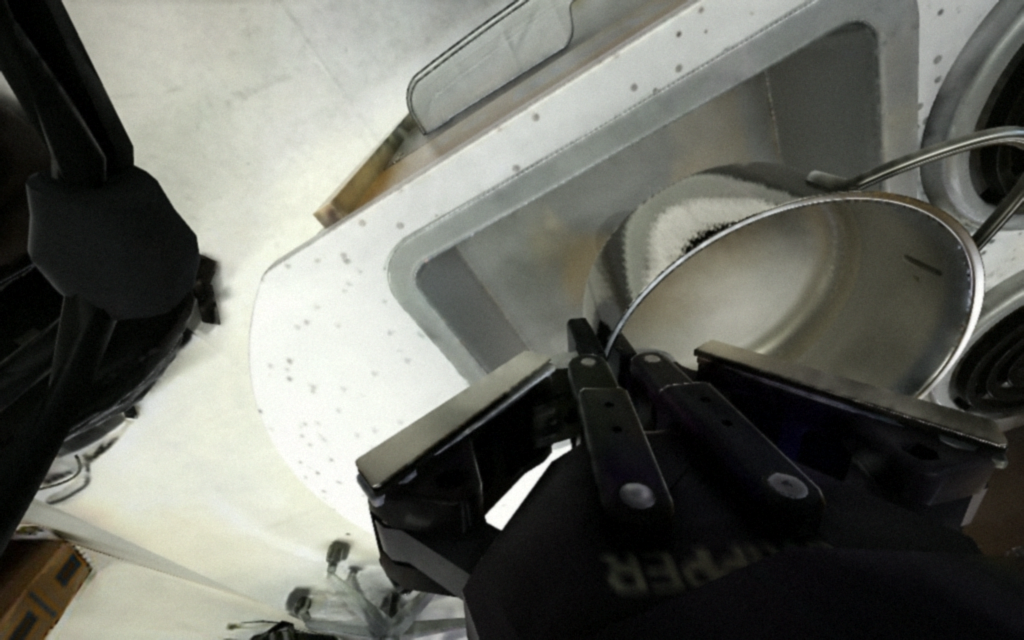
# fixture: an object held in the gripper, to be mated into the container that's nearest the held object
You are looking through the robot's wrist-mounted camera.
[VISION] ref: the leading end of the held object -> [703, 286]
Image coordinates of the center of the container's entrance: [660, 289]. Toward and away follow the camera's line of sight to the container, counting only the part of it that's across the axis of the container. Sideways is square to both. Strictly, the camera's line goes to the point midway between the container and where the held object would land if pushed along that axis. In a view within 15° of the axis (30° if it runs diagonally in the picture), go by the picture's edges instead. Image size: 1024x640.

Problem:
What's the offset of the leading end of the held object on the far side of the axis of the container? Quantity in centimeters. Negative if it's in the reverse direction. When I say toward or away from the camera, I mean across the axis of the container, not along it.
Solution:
-0.76
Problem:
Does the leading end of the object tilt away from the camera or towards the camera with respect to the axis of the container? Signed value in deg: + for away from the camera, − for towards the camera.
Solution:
1
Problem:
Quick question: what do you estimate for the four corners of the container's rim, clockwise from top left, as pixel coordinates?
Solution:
[403, 273], [876, 5], [887, 302], [542, 442]
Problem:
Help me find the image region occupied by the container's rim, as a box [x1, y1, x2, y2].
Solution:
[403, 5, 887, 442]
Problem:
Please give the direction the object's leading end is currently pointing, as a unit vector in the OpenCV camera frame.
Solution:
[-0.04, -0.57, 0.82]
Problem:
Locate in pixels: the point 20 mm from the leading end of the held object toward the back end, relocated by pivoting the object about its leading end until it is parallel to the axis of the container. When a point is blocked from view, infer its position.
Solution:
[722, 310]
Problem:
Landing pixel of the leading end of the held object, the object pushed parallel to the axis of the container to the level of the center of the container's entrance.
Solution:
[681, 260]
